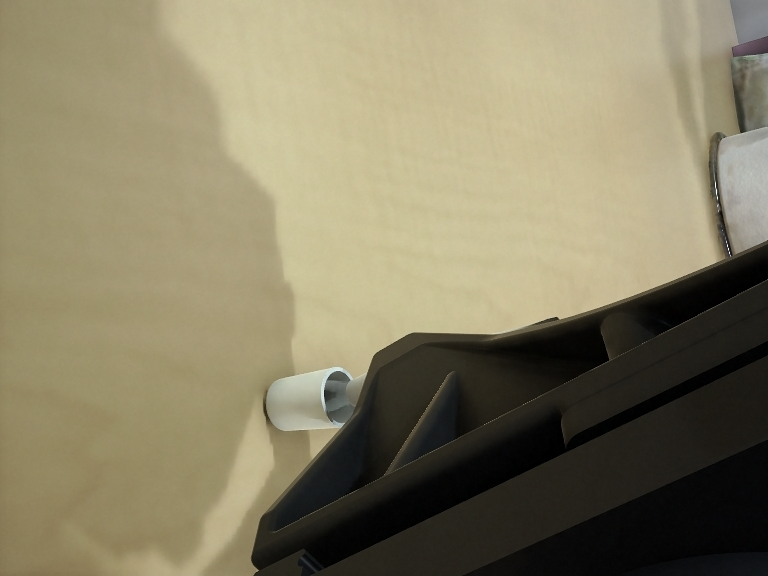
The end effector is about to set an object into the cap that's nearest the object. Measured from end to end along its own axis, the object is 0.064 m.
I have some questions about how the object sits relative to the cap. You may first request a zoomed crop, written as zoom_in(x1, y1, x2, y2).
zoom_in(270, 340, 390, 460)
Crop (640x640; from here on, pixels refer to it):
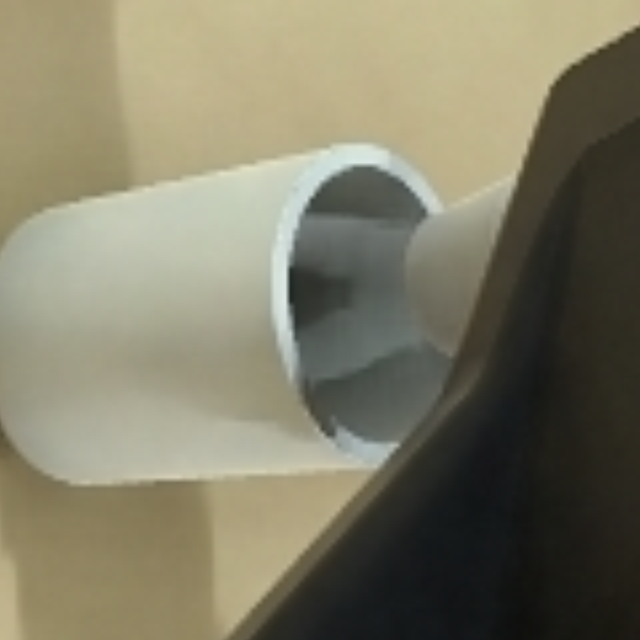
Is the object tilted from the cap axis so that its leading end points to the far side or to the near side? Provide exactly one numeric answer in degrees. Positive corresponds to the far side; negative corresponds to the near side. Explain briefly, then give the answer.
Leading end at (445, 285)
10 mm back along its center line: (608, 255)
If it were straight, that would be at (622, 262)
The difference has a component of 11.9 px to the near side
At about 12.26 px/mm, that's 11.9 / 12.26 = 1.0 mm
Its tail end leans asin(1.0 / 10) = 6° that way, so its leading end points to the far side
=> 6
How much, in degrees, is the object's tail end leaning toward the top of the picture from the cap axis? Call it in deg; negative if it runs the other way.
2
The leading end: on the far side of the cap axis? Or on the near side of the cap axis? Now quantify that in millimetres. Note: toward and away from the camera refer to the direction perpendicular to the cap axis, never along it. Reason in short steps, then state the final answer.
Leading end at (445, 285), cap at (375, 304)
Gap along the axis ≈ 3.0 mm
Pushed straight in, it lands at (393, 292)
Its miss has a component of 19.8 px to the far side
Scale that way ≈ 12.79 px/mm
Offset = 19.8 / 12.79 = 1.5 mm
=> far side, 1.5 mm
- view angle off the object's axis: 49 degrees
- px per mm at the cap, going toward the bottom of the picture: 21.6
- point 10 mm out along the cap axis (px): (550, 281)
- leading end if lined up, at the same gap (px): (427, 297)
